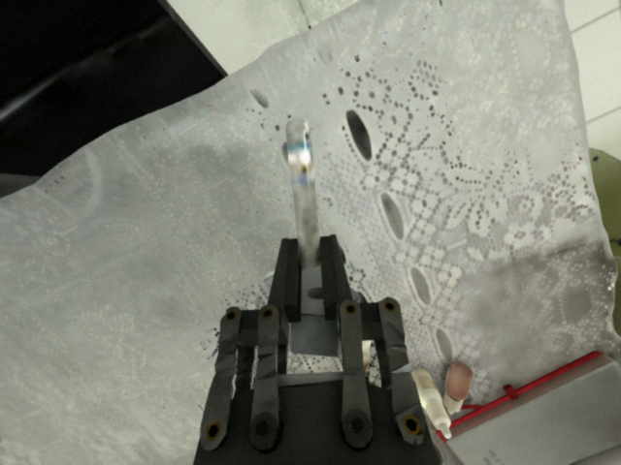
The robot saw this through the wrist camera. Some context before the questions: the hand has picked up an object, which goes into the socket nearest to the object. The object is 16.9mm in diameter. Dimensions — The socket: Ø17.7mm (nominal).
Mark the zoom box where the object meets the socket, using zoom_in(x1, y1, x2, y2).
zoom_in(230, 150, 410, 330)
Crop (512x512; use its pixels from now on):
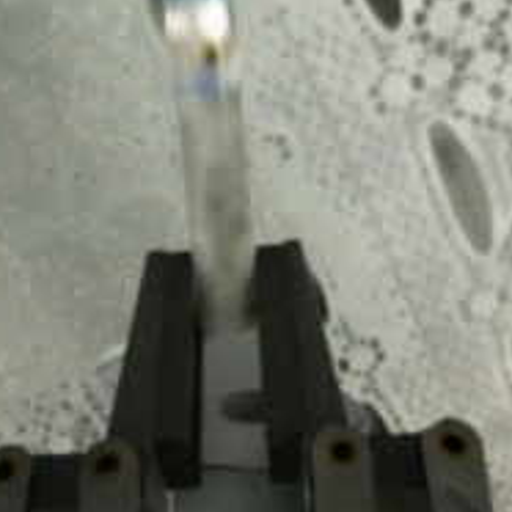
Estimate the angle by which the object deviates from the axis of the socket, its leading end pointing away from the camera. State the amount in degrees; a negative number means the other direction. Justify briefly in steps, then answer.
If it were straight, the object would be seen about 67° from end-on
It's seen about 63° from end-on
Its tail end leans 67 - 63 = 4° nearer to the camera, so its leading end points further from the camera
Final answer: +4
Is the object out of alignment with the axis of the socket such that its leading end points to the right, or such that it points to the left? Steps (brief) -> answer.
Leading end at (230, 319)
50 mm back along its center line: (212, 135)
If it were straight, that would be at (228, 131)
The difference has a component of 15.7 px to the left
At about 4.09 px/mm, that's 15.7 / 4.09 = 3.8 mm
Its tail end leans asin(3.8 / 50) = 4° that way, so its leading end points to the right
Final answer: Right
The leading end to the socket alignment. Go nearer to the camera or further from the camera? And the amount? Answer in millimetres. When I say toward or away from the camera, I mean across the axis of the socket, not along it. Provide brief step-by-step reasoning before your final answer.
Leading end at (230, 319), socket at (250, 405)
Gap along the axis ≈ 24.6 mm
Pushed straight in, it lands at (231, 401)
Its miss has a component of 3.8 px further from the camera
Scale that way ≈ 1.88 px/mm
Offset = 3.8 / 1.88 = 2.0 mm
Final answer: 2.0 mm nearer
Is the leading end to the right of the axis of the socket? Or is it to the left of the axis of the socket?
Left
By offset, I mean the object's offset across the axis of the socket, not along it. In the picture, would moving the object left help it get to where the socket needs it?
No
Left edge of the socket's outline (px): (218, 405)
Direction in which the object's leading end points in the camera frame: [0.09, 0.94, 0.33]
